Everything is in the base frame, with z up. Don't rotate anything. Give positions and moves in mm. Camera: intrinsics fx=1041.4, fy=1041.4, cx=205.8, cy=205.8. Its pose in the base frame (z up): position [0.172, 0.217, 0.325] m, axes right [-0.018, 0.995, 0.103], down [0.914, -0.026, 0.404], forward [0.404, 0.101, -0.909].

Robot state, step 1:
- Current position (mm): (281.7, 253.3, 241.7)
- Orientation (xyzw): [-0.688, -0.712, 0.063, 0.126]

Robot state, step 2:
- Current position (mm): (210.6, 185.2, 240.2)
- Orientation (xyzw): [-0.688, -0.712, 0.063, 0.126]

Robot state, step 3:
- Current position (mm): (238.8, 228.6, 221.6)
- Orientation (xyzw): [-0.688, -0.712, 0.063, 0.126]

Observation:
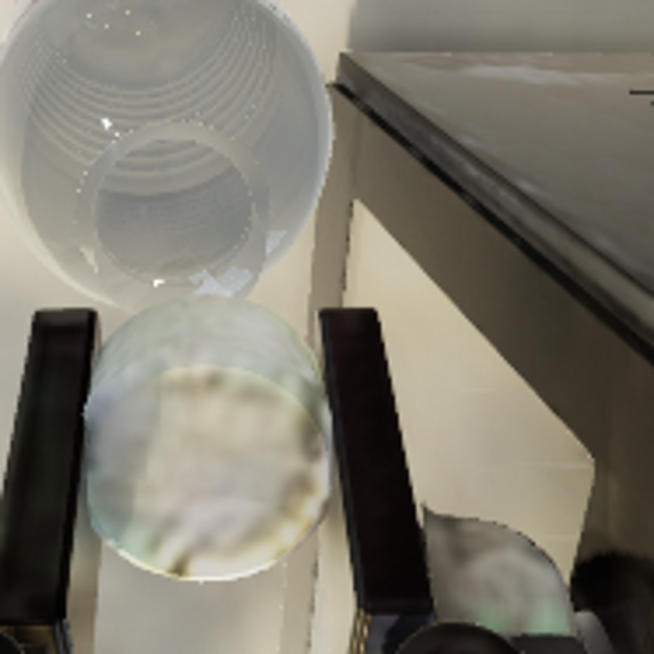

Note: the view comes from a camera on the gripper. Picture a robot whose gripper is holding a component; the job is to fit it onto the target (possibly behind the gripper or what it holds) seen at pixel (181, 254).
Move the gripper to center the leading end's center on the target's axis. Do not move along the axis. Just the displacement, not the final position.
(-2.0, 0.0, 0.0)
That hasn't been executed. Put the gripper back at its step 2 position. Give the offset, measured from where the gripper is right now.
(-28.2, -43.4, 18.6)
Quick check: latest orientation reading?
[-0.688, -0.712, 0.063, 0.126]
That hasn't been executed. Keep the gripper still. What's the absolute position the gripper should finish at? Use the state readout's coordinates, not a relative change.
(238.8, 228.6, 221.6)
